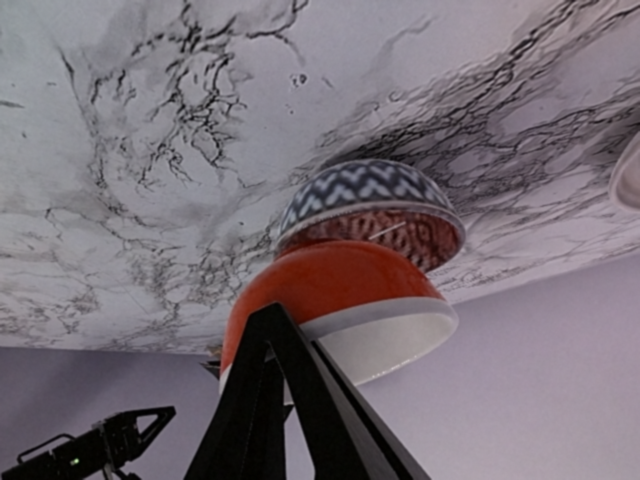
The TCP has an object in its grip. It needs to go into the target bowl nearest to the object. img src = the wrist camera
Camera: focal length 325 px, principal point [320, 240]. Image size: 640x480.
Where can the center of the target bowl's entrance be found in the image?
[367, 258]
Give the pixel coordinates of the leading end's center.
[312, 265]
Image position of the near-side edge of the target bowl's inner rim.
[371, 212]
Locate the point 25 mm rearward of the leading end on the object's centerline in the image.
[324, 302]
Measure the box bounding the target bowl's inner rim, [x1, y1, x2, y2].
[278, 211, 461, 288]
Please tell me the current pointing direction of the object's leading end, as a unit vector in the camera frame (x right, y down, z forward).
[-0.27, -0.79, 0.56]
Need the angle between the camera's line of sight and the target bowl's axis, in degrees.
67°
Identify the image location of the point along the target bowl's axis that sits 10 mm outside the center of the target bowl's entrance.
[369, 273]
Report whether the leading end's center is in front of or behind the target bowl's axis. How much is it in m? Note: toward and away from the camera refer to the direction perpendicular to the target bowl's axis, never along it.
In front, 0.0160 m
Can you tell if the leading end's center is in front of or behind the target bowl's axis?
In front
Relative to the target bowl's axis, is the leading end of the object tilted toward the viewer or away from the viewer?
Away
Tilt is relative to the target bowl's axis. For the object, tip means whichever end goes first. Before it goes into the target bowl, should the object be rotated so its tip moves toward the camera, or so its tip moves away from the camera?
It should be rotated so its tip moves toward the camera.
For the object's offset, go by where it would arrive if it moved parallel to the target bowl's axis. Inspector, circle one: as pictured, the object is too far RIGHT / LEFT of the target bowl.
Left
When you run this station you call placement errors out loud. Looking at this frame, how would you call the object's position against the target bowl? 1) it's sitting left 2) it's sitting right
1
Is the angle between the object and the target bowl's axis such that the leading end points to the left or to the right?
Left
